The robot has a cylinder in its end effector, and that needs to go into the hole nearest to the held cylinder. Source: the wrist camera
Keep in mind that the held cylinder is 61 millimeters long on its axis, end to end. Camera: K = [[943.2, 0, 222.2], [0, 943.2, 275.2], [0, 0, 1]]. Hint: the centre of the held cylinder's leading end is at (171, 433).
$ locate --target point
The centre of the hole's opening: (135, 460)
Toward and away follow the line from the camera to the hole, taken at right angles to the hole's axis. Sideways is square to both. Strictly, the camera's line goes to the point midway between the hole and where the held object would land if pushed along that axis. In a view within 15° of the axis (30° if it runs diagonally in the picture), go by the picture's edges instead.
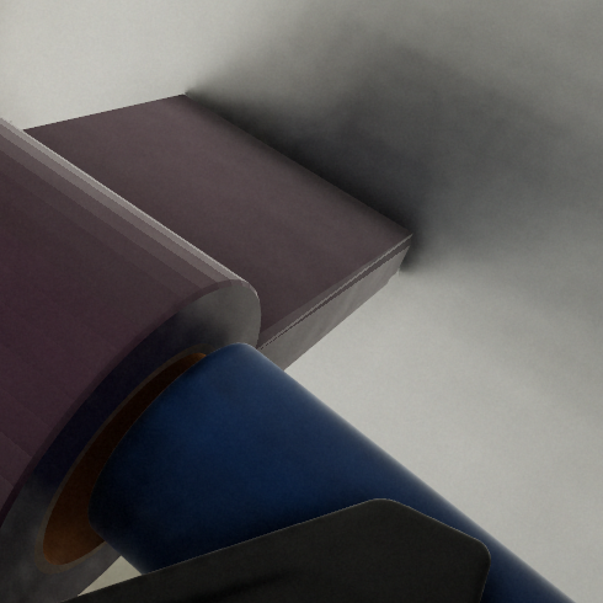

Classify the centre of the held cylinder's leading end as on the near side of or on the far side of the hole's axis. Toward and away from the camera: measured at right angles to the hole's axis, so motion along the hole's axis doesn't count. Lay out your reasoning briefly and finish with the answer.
Leading end at (171, 433), hole at (135, 460)
Gap along the axis ≈ 1.1 mm
Pushed straight in, it lands at (164, 428)
Its miss has a component of 3.9 px to the far side
Scale that way ≈ 2.41 px/mm
Offset = 3.9 / 2.41 = 1.6 mm
Answer: far side
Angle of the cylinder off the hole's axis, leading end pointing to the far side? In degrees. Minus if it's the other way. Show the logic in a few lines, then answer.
If it were straight, the cylinder would be seen about 73° from end-on
It's seen about 73° from end-on
Its tail end leans 73 - 73 = 0°
Answer: 0
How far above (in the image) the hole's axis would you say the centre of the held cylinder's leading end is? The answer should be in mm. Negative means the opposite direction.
5.2
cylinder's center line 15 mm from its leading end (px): (263, 514)
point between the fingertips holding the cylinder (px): (395, 574)
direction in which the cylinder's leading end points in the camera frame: [-0.74, -0.58, 0.35]
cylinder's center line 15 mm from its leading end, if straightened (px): (268, 507)
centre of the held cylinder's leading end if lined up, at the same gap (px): (142, 465)
